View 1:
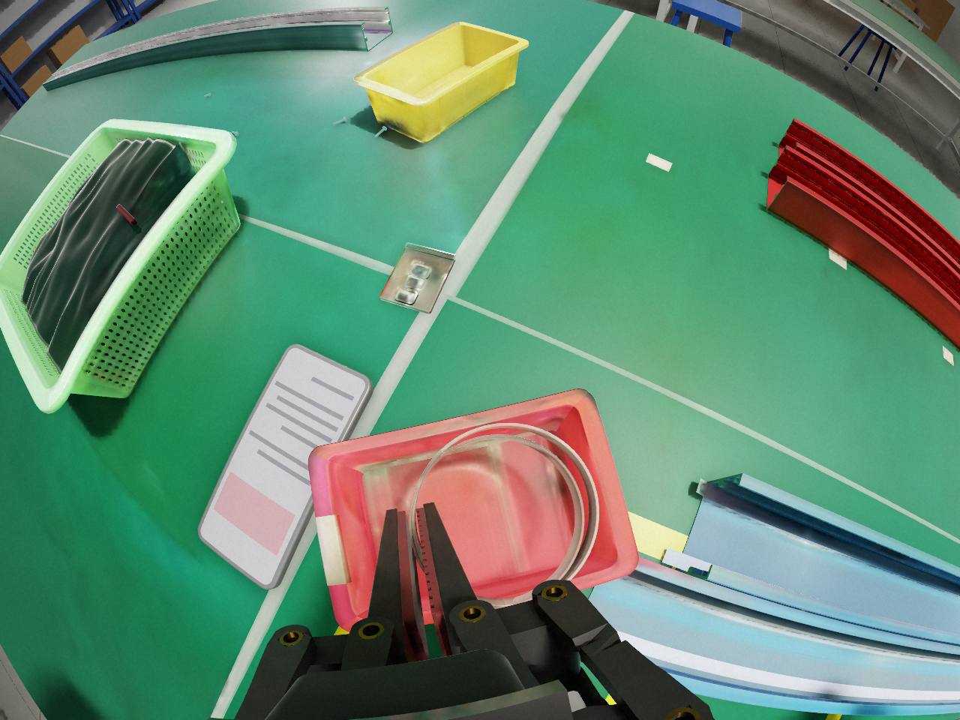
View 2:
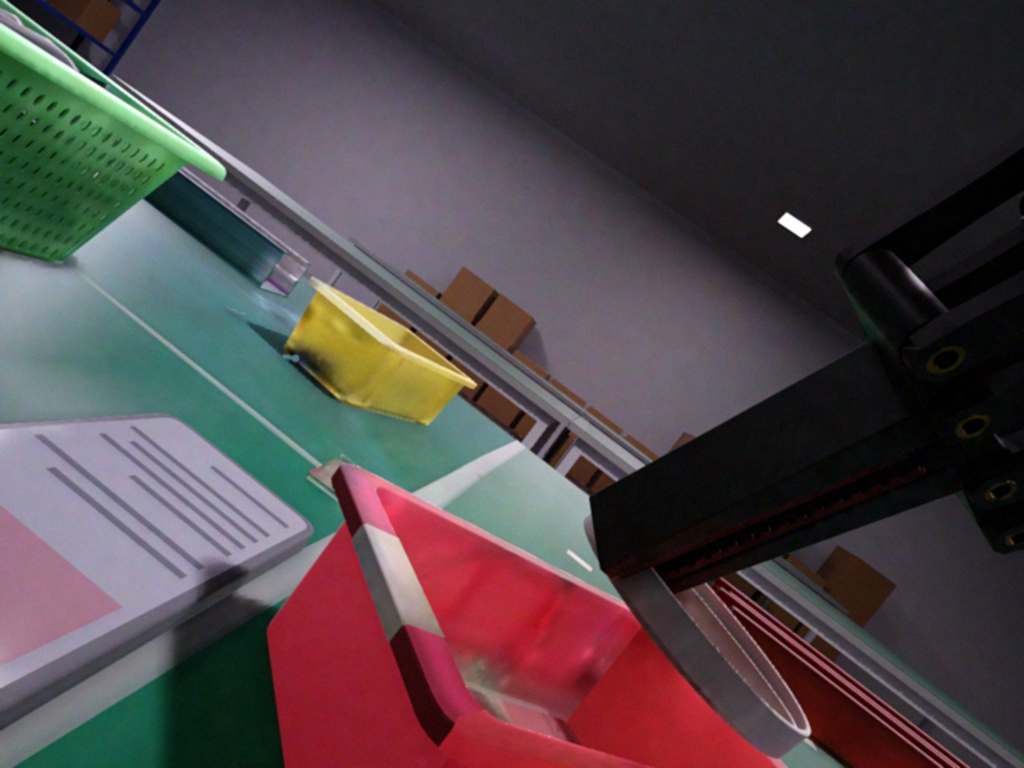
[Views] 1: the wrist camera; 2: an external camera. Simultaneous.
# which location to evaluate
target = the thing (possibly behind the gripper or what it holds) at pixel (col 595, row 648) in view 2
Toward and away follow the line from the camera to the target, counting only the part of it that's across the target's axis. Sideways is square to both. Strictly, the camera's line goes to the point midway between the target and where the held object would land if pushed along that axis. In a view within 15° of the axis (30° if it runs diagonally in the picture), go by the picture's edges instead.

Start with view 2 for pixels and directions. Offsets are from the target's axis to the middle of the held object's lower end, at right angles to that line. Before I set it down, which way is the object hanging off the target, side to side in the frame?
Right

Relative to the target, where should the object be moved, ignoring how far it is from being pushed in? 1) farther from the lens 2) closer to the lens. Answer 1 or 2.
2

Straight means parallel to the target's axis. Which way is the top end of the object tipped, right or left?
It's tipped right.

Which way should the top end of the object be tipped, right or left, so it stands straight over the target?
It should be tipped left.

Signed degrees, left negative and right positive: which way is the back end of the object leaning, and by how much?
+11°
